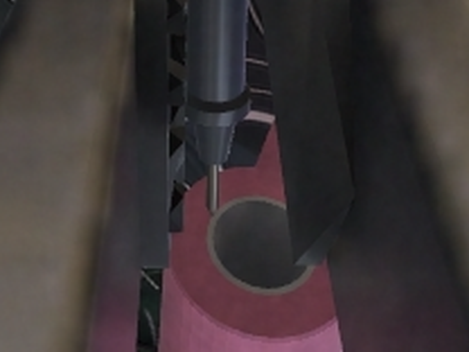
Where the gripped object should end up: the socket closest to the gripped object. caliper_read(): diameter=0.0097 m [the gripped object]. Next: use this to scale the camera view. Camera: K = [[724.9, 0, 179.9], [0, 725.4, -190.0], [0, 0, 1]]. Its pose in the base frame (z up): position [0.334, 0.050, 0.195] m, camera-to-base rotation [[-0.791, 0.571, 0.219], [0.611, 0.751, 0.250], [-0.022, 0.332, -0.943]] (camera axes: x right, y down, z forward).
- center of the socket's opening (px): [261, 241]
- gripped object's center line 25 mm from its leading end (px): [215, 57]
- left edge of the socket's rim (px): [212, 232]
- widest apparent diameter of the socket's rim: 101 px
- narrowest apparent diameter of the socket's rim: 84 px
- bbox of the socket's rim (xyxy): [212, 200, 310, 288]
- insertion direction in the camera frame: [-0.05, 0.94, 0.33]
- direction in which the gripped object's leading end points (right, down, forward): [-0.01, 0.98, 0.21]
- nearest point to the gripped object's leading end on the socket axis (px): [269, 176]
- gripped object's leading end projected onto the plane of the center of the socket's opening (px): [205, 285]

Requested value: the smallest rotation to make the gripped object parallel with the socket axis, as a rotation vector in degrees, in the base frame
[-5, 5, -3]

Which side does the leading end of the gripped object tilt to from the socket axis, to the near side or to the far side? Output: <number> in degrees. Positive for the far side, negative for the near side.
-6.7

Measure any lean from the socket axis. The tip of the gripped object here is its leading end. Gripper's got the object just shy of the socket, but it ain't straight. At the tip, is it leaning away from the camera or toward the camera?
Toward

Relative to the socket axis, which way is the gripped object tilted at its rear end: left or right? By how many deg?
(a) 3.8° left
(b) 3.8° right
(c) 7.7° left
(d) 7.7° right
a

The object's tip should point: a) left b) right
a

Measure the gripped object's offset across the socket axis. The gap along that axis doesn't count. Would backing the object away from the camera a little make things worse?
No

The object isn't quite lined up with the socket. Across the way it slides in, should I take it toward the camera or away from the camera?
away

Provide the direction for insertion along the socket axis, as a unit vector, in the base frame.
[0.65, 0.76, 0.00]

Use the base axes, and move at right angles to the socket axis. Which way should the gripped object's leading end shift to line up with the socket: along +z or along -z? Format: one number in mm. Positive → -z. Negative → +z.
+7.8
